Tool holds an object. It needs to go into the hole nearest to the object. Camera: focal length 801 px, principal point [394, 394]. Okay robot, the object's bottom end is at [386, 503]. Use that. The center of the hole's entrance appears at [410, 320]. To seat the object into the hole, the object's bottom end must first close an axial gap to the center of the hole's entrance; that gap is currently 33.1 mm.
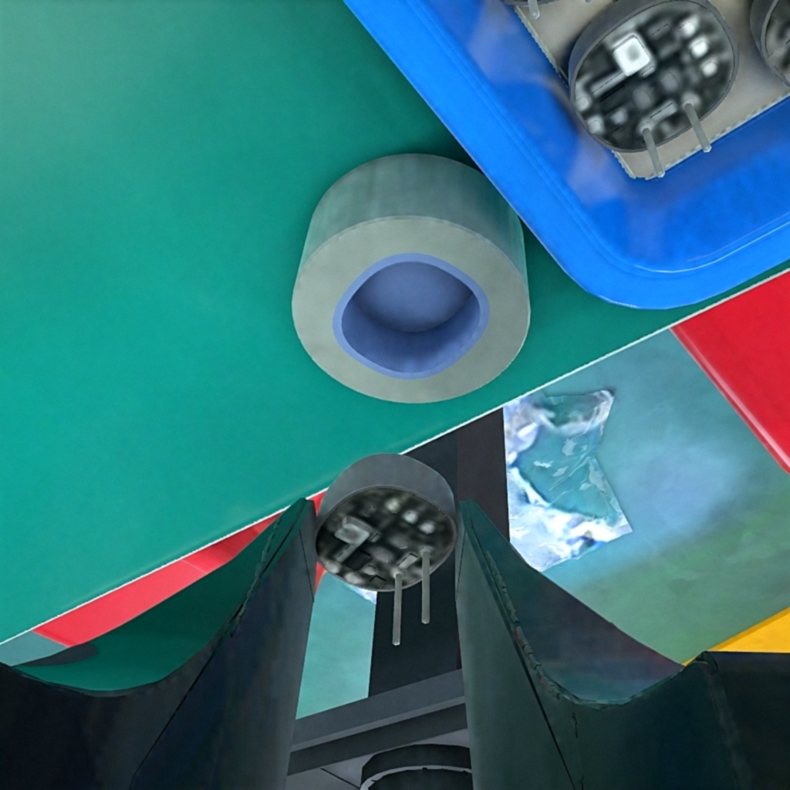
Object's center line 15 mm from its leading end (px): [382, 560]
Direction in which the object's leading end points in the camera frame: [0.04, -0.58, 0.81]
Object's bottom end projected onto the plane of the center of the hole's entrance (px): [396, 386]
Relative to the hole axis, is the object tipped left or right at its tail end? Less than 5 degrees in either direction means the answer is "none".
none
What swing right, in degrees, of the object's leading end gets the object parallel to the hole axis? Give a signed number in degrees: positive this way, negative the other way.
+1
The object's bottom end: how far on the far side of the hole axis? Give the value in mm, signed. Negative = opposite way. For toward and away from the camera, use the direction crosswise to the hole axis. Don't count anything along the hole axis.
+19.2
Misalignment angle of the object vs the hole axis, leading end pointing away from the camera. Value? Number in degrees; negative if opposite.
+9
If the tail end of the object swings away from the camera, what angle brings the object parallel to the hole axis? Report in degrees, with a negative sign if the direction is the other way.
+9
